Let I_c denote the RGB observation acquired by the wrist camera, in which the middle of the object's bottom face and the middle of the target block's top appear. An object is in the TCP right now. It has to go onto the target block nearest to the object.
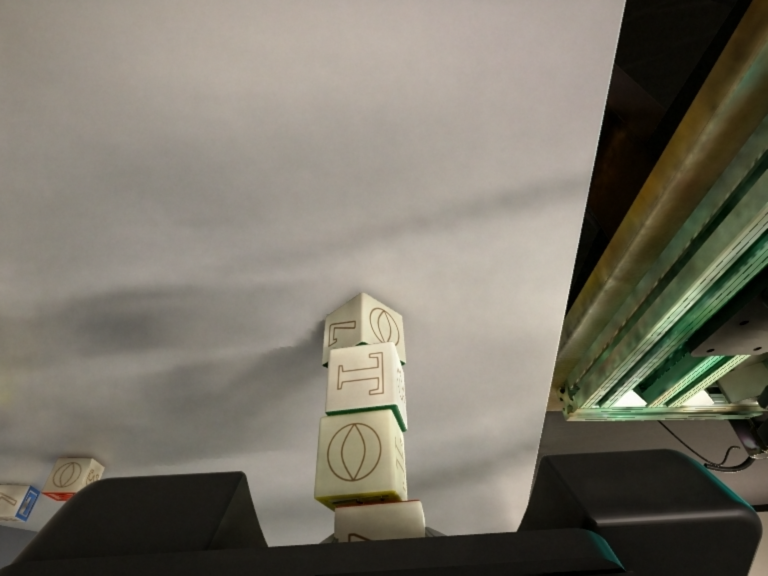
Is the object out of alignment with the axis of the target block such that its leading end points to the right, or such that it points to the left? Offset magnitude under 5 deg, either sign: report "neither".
neither
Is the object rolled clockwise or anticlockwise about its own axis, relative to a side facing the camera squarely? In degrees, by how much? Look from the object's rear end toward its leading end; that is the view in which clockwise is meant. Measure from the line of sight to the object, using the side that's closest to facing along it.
6 deg anticlockwise
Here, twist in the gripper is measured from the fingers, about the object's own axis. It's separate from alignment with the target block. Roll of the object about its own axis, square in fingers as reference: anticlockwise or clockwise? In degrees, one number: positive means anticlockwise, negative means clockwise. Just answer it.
8
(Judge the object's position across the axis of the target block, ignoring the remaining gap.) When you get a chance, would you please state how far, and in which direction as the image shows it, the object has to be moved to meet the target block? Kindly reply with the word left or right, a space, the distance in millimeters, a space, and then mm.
left 7.1 mm
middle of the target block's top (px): x=363, y=504
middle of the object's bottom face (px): x=382, y=510
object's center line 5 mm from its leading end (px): x=383, y=526
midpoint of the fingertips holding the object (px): x=378, y=541
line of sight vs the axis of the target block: 79 deg
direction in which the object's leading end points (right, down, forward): [-0.06, -0.76, 0.65]
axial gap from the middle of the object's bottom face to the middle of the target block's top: 2.2 mm
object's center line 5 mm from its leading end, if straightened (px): x=382, y=526
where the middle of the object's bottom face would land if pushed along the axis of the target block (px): x=382, y=504
